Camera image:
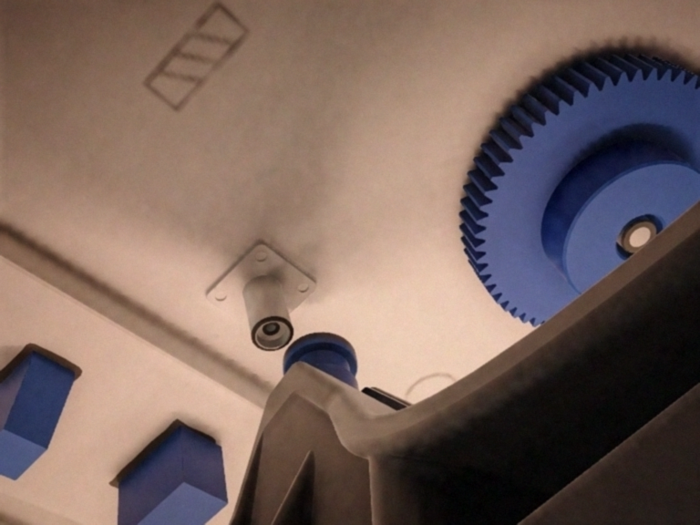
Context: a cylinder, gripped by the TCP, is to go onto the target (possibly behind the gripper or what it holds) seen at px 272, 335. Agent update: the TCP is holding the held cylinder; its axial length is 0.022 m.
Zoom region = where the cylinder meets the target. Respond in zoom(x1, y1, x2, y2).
zoom(200, 200, 420, 420)
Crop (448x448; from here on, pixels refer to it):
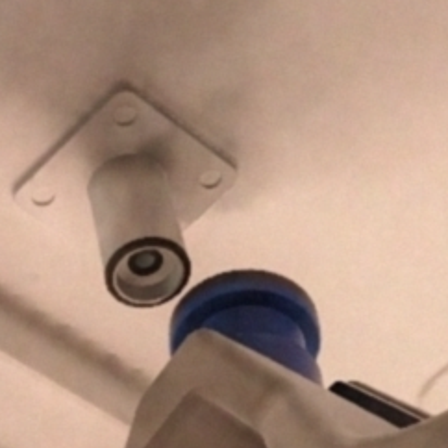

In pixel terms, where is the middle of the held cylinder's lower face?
(243, 325)

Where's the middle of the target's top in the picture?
(148, 275)

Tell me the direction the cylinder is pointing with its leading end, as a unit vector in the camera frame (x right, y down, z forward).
[-0.11, -0.53, 0.84]

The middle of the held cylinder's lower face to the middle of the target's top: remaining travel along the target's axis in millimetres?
2.8 mm

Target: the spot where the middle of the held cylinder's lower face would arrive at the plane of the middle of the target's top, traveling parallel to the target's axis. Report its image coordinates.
(238, 308)

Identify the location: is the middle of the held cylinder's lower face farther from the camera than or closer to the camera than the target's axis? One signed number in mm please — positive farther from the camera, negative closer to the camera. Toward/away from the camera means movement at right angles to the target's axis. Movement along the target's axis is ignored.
+7.0

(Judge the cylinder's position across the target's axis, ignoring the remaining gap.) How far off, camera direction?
7.0 mm too far from the camera.

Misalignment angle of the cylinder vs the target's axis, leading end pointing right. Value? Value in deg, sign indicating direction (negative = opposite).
+7

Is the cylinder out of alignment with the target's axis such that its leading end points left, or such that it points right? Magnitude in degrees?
right, 7°
